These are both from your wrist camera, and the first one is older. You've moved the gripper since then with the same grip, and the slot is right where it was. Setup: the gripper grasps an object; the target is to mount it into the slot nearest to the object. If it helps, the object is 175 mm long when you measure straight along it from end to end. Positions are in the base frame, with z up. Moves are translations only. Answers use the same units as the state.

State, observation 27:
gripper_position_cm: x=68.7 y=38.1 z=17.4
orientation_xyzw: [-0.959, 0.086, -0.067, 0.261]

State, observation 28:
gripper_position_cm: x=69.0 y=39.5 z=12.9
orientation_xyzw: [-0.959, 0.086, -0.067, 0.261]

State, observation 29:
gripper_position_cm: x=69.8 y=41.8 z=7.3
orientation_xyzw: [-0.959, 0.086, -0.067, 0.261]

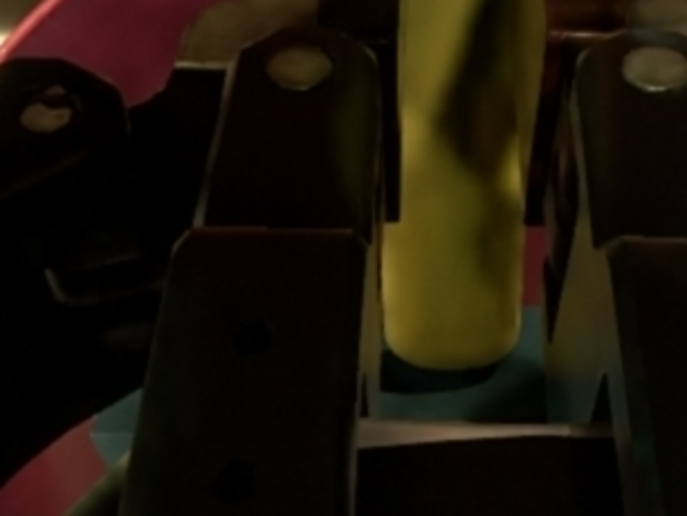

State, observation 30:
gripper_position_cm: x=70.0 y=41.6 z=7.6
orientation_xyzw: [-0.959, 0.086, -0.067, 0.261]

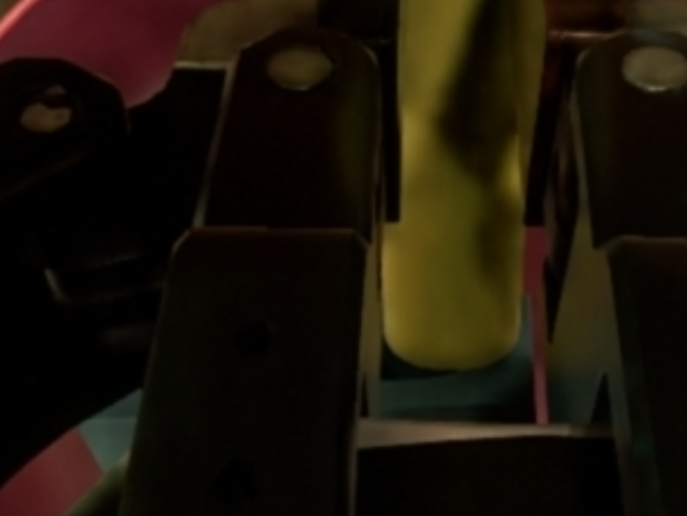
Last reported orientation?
[-0.959, 0.086, -0.067, 0.261]

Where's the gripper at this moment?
x=70.0 y=41.6 z=7.6

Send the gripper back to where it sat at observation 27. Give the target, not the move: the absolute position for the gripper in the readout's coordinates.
x=68.7 y=38.1 z=17.4
